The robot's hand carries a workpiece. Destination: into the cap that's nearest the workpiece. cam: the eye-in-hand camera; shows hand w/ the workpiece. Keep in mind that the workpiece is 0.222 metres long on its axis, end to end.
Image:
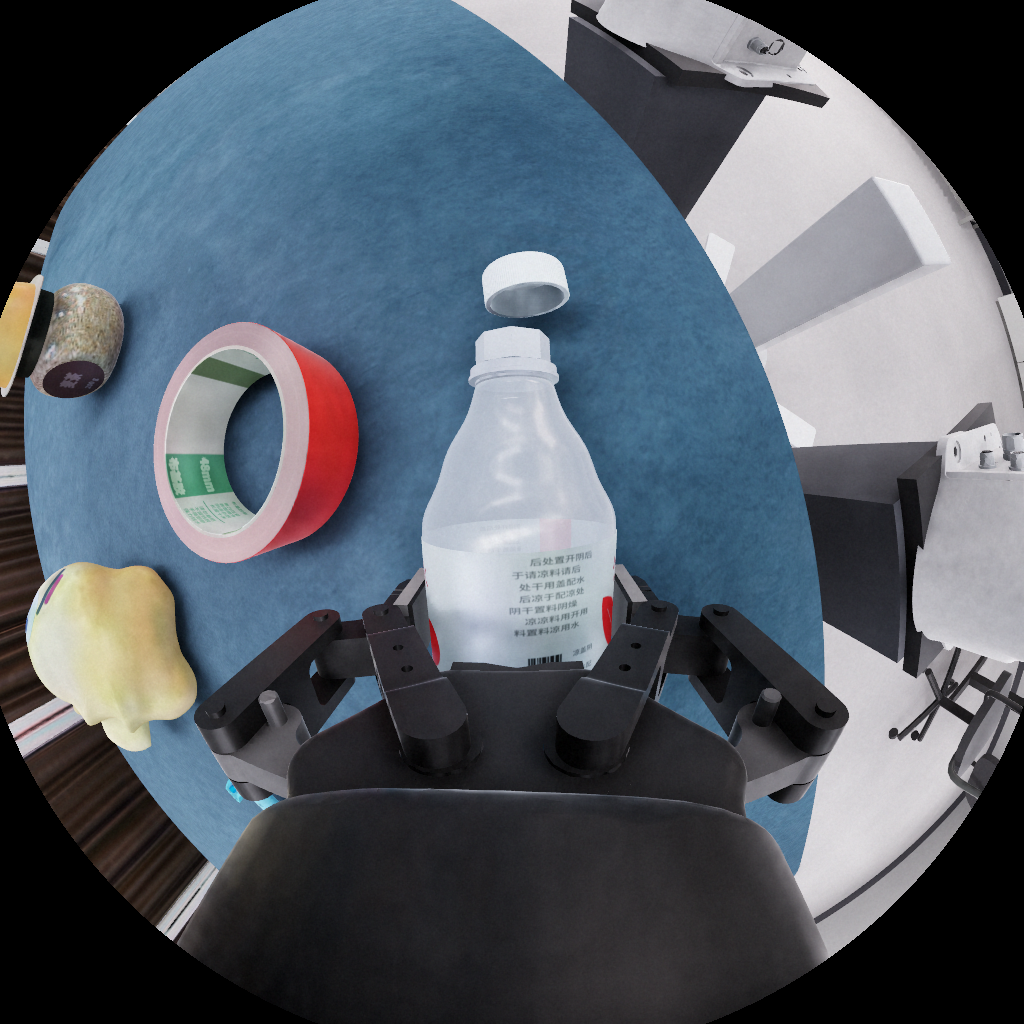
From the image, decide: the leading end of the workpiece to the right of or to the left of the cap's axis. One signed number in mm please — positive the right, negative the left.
-8

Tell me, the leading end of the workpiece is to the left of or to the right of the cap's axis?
left

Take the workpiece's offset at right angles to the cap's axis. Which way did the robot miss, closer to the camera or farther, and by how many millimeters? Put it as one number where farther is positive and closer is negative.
-2 mm

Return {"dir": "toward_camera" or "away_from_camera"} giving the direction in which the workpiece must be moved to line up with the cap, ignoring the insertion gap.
{"dir": "away_from_camera"}

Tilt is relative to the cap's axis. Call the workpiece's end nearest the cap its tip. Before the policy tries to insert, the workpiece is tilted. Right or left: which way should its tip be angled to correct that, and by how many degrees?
Left, 6 degrees

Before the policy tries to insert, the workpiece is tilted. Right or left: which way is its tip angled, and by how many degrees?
Right, 6 degrees

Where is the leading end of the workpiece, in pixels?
[512, 339]

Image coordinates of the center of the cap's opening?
[527, 301]

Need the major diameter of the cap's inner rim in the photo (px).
74

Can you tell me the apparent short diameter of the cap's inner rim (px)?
30

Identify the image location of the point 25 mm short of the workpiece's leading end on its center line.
[514, 405]

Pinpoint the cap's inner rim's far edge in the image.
[528, 315]

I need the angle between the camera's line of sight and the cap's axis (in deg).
65

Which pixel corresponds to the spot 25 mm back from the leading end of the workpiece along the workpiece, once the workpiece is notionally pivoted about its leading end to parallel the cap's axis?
[521, 405]

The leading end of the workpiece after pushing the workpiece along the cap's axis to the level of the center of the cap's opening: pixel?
[506, 302]
